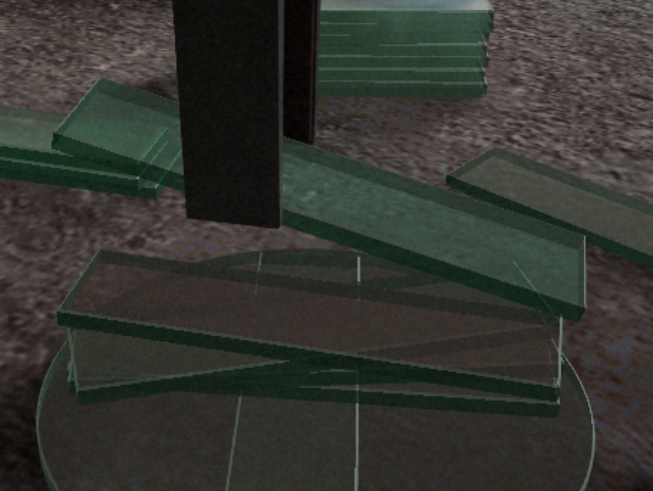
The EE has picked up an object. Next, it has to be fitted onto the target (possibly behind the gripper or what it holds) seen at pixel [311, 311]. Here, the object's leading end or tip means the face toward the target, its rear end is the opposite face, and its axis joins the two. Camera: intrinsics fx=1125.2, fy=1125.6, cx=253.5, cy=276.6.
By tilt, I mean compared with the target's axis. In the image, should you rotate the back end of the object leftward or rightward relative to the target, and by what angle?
Leftward, 13°

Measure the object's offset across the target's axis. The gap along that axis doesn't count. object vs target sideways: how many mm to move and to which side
2 mm, left

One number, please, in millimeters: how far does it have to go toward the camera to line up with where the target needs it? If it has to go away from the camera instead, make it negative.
-2 mm

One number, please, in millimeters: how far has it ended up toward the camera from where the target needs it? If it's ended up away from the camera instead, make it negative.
+2 mm

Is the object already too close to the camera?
Yes

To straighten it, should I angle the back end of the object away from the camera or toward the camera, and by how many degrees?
Away from the camera, 3 degrees

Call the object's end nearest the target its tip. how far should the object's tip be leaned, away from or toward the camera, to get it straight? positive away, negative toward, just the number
-3°
